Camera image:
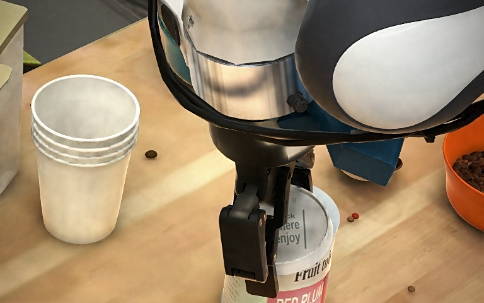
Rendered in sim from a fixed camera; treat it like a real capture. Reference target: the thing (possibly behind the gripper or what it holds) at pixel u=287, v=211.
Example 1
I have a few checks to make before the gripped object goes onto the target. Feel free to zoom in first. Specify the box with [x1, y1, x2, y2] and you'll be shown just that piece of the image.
[130, 93, 340, 303]
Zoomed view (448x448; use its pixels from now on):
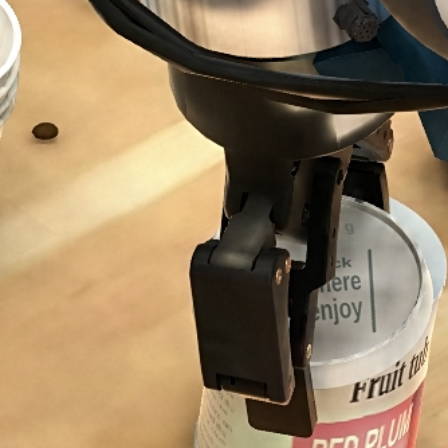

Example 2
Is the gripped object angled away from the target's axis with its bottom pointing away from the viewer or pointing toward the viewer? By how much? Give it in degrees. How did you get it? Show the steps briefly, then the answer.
If it were straight, the gripped object would be seen about 49° from end-on
It's seen about 41° from end-on
Its upper end leans 49 - 41 = 8° toward the viewer, so its bottom points away from the viewer
Answer: 8 degrees away

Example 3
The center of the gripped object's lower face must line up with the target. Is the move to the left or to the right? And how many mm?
5.5 mm right

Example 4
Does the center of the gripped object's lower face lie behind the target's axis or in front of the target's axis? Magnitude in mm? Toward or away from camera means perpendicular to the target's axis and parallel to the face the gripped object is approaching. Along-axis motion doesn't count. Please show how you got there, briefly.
Bottom at [312, 296], target at [335, 253]
Gap along the axis ≈ 7.3 mm
Pushed straight on, it lands at [309, 313]
Its miss has a component of 62.7 px toward the viewer
Scale that way ≈ 1.98 px/mm
Offset = 62.7 / 1.98 = 31.7 mm
Answer: 31.7 mm in front

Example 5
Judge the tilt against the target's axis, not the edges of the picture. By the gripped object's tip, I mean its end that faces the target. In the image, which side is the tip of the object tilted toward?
Right

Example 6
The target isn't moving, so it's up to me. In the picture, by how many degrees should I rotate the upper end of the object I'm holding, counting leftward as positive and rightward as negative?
-7°

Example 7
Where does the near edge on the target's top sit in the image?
[324, 329]

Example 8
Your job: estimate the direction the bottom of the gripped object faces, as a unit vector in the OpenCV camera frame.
[0.03, 0.69, 0.72]

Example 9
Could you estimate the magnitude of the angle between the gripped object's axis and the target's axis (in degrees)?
11
